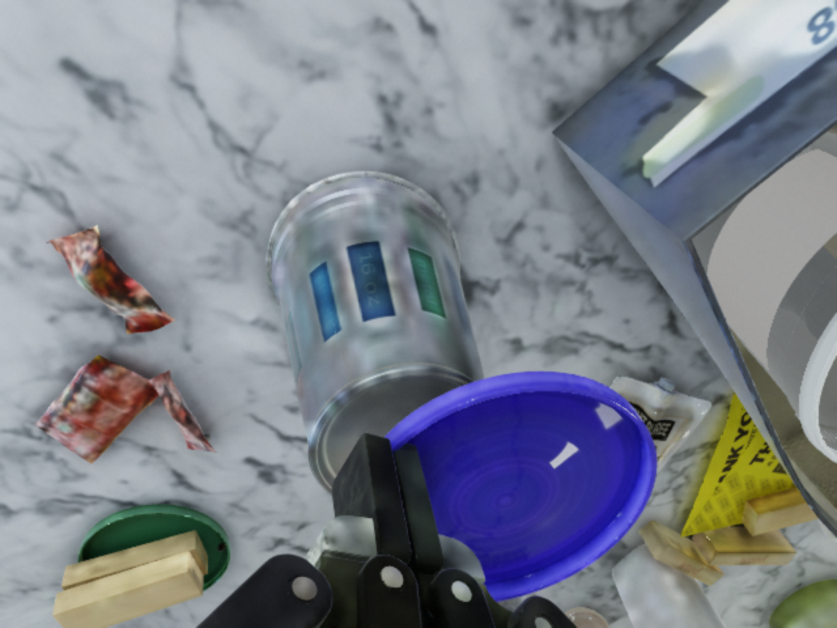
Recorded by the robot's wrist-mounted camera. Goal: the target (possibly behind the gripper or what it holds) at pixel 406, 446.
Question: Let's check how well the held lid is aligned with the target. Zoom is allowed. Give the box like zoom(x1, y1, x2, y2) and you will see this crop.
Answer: zoom(170, 128, 670, 628)
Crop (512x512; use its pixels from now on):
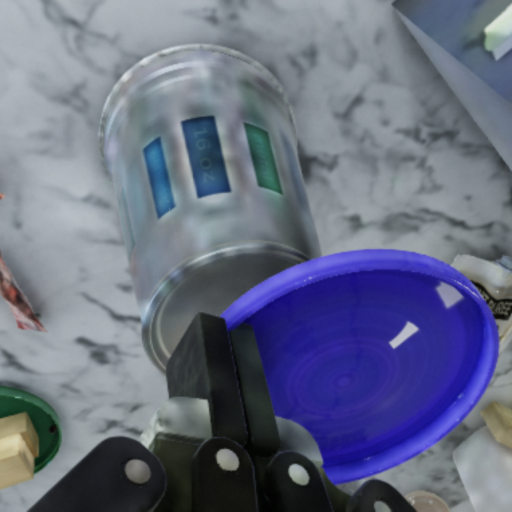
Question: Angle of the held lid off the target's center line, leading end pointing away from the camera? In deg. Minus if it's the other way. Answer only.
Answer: 0
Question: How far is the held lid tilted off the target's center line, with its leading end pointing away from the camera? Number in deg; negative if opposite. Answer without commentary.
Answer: 0
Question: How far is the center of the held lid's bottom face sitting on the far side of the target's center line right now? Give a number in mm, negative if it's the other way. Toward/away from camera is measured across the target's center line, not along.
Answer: -8.8
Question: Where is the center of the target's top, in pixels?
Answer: x=241, y=326
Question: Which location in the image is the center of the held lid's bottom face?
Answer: x=340, y=371
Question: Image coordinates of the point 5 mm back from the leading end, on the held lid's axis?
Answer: x=345, y=385
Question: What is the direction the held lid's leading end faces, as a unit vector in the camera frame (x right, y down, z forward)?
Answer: [-0.18, -0.54, 0.82]
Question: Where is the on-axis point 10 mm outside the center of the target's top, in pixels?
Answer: x=247, y=347
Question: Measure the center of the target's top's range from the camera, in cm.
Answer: 22.8 cm
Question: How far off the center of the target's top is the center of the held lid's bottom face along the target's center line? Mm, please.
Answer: 37.5 mm
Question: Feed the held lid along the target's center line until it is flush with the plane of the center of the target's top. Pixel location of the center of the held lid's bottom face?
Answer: x=305, y=284
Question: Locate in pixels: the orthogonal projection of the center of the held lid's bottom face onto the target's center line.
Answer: x=265, y=417
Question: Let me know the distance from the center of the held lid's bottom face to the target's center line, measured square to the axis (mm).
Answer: 25.8 mm
